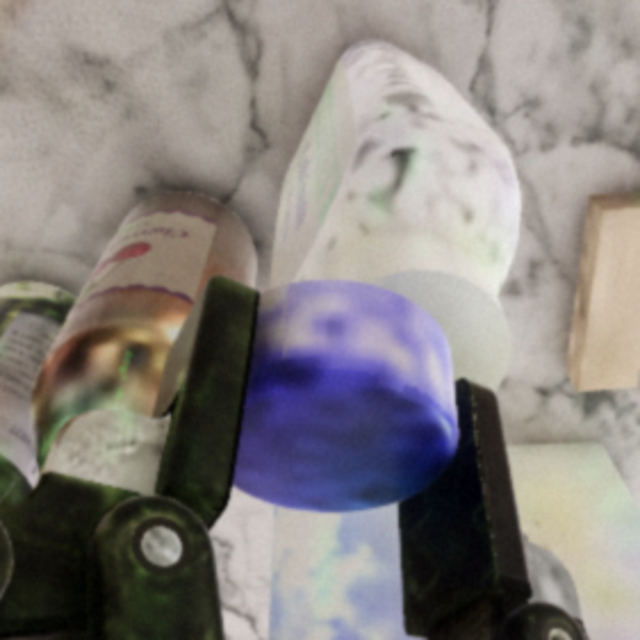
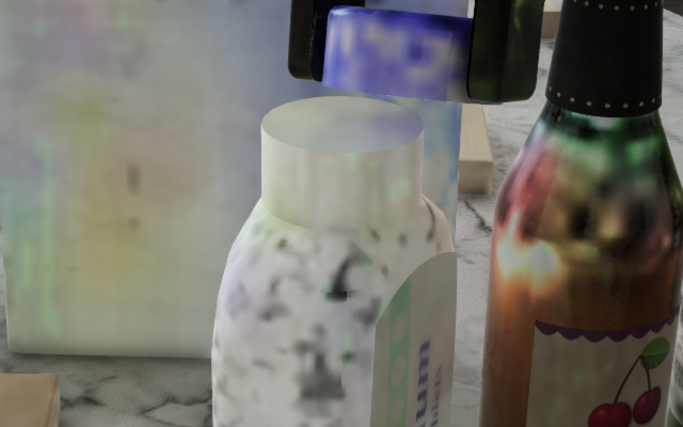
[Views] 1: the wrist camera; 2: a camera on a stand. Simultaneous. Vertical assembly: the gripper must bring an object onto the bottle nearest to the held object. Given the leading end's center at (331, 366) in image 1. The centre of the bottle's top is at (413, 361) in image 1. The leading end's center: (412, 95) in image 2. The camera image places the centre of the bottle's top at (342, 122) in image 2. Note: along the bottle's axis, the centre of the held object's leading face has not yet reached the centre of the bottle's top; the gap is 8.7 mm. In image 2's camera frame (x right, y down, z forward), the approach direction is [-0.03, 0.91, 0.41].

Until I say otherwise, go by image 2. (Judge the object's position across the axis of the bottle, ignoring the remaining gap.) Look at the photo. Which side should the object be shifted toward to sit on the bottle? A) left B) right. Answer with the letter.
A
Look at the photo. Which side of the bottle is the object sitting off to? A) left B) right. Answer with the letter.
B
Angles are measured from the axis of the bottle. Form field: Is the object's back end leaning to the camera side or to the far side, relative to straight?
The back end leans 18° to the far side.
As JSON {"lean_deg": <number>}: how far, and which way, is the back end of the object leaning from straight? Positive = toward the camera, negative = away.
{"lean_deg": -18}
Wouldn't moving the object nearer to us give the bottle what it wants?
No
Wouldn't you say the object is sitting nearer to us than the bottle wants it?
Yes
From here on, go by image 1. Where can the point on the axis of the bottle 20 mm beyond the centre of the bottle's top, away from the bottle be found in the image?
(428, 429)
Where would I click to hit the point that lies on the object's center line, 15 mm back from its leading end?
(327, 441)
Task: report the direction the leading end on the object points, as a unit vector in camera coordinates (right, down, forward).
[0.02, -0.80, 0.61]
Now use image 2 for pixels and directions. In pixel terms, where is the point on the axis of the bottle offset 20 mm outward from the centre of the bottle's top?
(345, 35)
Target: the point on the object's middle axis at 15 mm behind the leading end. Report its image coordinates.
(420, 25)
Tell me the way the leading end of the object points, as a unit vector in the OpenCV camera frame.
[-0.10, 0.99, 0.11]
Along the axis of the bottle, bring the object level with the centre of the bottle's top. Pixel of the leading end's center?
(410, 133)
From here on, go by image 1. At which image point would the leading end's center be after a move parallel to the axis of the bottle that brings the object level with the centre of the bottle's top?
(330, 339)
